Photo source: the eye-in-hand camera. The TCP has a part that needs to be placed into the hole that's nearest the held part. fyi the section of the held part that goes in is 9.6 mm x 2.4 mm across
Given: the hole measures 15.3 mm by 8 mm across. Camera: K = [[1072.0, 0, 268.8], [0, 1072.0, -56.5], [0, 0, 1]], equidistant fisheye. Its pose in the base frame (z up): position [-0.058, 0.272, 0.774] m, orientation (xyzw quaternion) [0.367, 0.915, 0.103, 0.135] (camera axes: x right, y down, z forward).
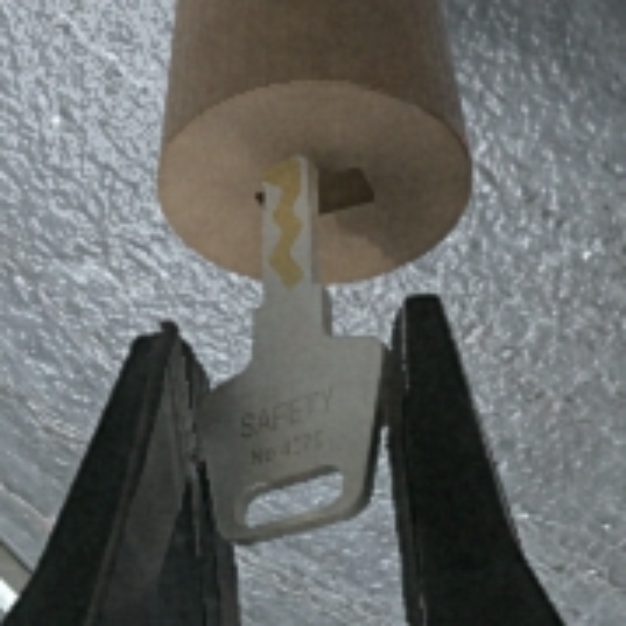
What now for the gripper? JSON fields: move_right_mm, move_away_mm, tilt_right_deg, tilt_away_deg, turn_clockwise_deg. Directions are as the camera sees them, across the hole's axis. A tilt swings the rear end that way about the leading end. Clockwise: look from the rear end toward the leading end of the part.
{"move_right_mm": 3.5, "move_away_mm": 7.1, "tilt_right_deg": 0, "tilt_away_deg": 3, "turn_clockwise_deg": 11}

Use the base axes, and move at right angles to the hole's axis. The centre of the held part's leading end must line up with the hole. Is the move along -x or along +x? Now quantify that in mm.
2.3 mm +x

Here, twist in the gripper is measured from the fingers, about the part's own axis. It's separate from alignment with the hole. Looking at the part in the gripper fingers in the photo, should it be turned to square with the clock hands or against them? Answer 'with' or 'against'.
with

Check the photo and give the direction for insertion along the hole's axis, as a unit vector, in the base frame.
[-0.13, -0.35, -0.93]

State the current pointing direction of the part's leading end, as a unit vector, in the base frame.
[-0.09, -0.31, -0.94]

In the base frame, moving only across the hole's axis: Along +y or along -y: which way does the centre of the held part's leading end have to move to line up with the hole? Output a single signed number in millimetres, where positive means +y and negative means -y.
7.0
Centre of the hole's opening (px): [315, 197]
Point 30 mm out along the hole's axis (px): [321, 388]
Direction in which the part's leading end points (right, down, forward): [0.01, -0.56, 0.83]
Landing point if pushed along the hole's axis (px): [288, 163]
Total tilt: 3 deg
